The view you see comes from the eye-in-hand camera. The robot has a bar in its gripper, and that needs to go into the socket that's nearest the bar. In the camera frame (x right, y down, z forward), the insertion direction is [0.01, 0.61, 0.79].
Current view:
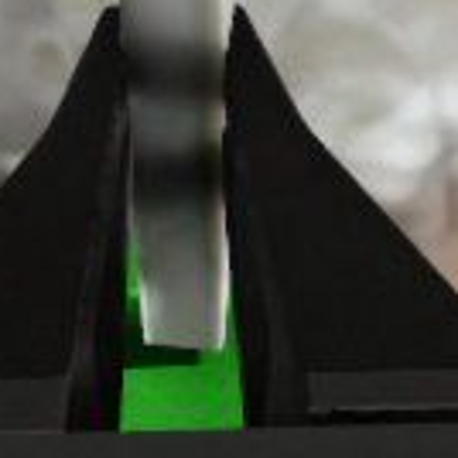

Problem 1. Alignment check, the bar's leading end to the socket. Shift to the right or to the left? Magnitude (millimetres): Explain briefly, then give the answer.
Leading end at [187, 313], socket at [158, 326]
Gap along the axis ≈ 4.7 mm
Pushed straight in, it lands at [187, 325]
Its miss has a component of 29.7 px to the right
Scale that way ≈ 5.15 px/mm
Offset = 29.7 / 5.15 = 5.8 mm
=> left, 5.8 mm
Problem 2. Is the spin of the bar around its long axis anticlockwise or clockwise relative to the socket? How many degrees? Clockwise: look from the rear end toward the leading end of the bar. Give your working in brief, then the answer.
Across its leading end, its midline runs from [149, 310] to [226, 317]
Matched to the socket, that would run from [148, 316] to [226, 311]
So it's rolled about 9° clockwise
=> clockwise, 9 degrees
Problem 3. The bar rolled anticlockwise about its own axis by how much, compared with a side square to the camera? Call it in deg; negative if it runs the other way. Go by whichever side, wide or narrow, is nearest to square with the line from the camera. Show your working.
Across its leading end, its midline runs from [149, 310] to [226, 317]
Square to the camera, that would run from [148, 315] to [226, 312]
So it's rolled about 8° clockwise
=> -8
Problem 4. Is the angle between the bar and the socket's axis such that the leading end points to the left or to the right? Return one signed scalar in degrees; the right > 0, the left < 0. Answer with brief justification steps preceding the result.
Leading end at [187, 313]
50 mm back along its center line: [182, 156]
If it were straight, that would be at [183, 159]
The difference has a component of 0.7 px to the left
At about 6.4 px/mm, that's 0.7 / 6.4 = 0.1 mm
Its rear end leans asin(0.1 / 50) = 0° that way
=> 0
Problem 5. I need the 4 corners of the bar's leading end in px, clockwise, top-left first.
[154, 276], [229, 282], [222, 353], [143, 346]
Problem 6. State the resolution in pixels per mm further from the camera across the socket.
4.6
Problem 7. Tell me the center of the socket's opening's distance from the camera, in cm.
22.4 cm
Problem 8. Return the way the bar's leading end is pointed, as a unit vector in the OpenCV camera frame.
[0.01, 0.62, 0.79]
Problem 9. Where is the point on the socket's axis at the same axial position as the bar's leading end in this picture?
[157, 314]
